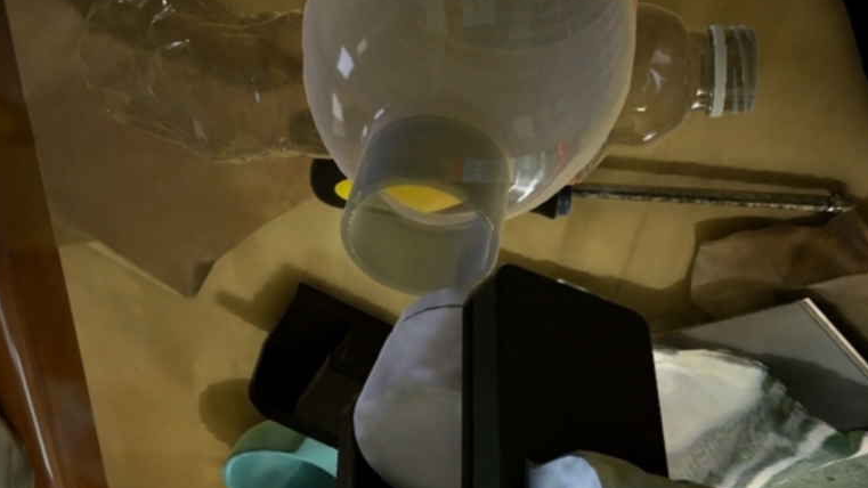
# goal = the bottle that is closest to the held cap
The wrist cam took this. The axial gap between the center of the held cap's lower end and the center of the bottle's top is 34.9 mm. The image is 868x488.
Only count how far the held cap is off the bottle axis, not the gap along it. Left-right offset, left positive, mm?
-14 mm
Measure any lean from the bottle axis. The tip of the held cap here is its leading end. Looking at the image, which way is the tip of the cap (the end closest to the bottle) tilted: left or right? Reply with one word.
right
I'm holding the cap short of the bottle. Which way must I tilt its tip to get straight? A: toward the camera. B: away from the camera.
A
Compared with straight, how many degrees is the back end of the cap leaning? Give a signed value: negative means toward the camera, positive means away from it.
-2°
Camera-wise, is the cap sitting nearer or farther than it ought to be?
nearer
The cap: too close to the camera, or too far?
Too close
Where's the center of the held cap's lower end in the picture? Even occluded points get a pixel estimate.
x=491, y=366
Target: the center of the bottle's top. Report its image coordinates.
x=417, y=241
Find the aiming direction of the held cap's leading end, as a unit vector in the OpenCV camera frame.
[0.35, -0.66, 0.67]
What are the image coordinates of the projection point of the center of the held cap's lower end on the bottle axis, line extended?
x=372, y=416
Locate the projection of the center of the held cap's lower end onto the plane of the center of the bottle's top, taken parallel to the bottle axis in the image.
x=522, y=184
